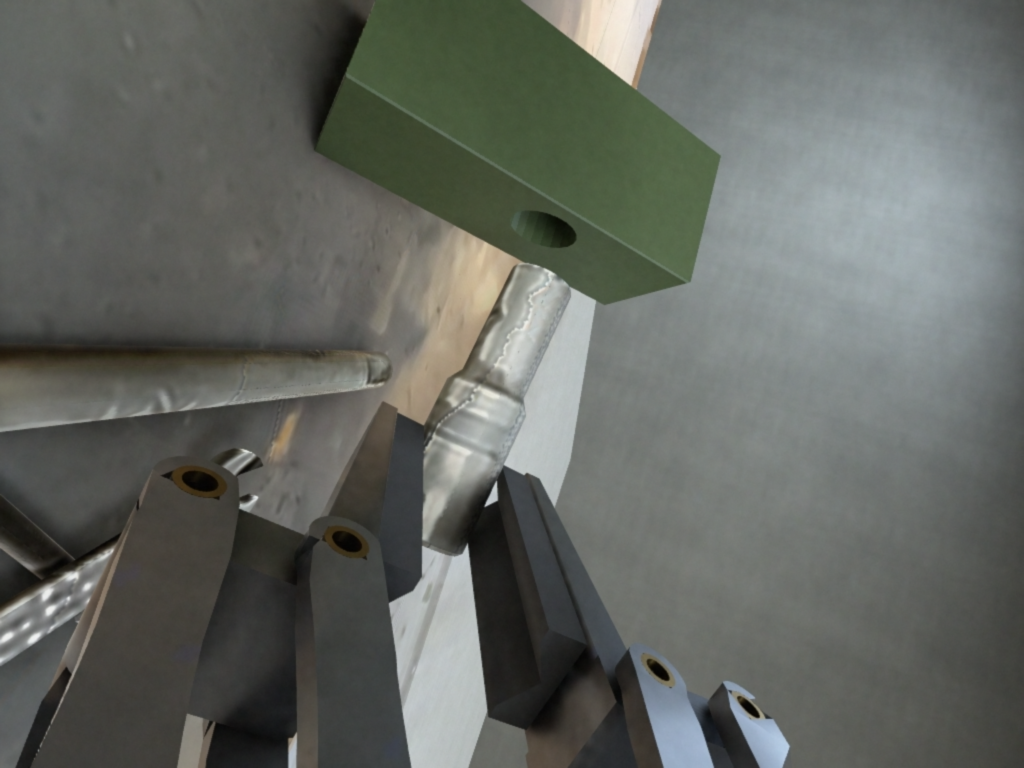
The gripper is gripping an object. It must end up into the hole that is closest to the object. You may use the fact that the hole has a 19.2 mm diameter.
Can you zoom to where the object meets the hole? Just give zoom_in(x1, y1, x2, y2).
zoom_in(350, 70, 780, 500)
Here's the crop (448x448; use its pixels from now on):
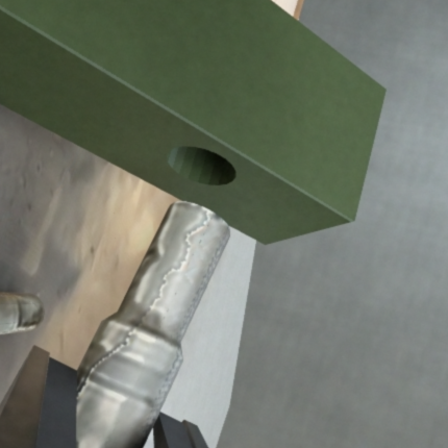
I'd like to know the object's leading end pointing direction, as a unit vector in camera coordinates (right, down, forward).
[0.42, -0.89, 0.18]
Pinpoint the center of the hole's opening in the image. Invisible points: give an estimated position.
(201, 166)
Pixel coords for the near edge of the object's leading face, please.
(204, 206)
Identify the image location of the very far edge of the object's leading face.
(196, 230)
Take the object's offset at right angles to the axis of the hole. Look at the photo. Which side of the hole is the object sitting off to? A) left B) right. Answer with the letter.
B
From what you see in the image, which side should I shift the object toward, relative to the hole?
The left
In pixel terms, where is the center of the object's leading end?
(200, 219)
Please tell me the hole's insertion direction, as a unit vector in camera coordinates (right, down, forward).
[0.28, -0.94, 0.20]
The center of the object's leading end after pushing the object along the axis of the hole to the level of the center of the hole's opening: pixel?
(214, 171)
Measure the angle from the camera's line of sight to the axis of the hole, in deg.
63
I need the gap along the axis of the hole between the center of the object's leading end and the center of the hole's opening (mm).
14.4
